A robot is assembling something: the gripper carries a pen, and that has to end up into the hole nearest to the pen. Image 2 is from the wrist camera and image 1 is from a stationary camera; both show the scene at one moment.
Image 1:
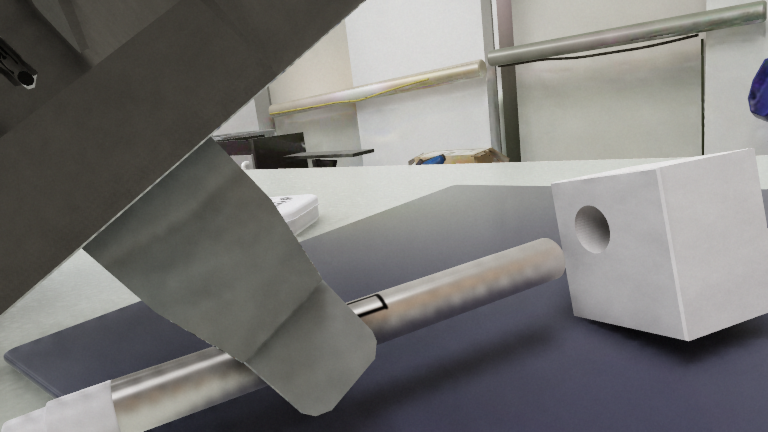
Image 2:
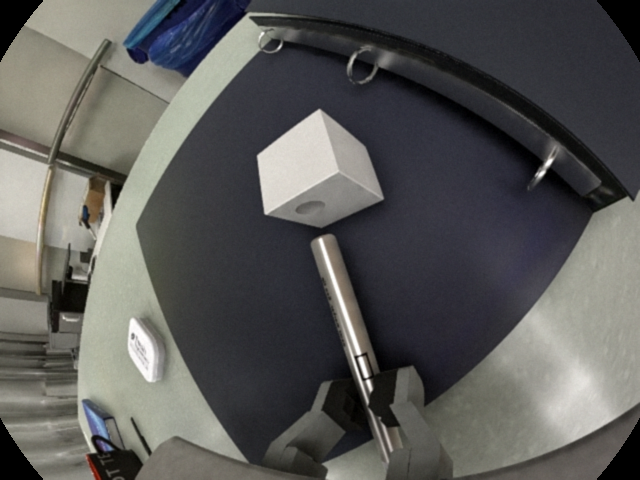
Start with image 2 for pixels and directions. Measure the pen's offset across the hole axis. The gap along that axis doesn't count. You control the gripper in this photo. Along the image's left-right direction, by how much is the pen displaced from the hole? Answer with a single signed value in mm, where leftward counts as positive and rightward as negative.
-2.0 mm

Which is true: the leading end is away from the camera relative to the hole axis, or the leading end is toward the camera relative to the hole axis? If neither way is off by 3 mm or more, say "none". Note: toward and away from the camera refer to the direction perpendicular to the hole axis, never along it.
Away

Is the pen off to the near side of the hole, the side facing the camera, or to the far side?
far
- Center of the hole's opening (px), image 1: [591, 229]
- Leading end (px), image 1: [552, 257]
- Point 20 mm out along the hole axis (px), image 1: [527, 245]
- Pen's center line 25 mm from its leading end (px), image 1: [471, 285]
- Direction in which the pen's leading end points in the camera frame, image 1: [0.89, -0.23, 0.40]
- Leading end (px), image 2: [322, 238]
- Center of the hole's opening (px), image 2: [310, 207]
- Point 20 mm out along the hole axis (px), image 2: [320, 253]
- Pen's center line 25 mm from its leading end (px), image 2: [341, 296]
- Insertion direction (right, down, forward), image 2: [-0.21, -0.94, 0.28]
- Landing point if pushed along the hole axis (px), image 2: [315, 210]
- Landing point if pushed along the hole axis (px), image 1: [592, 246]
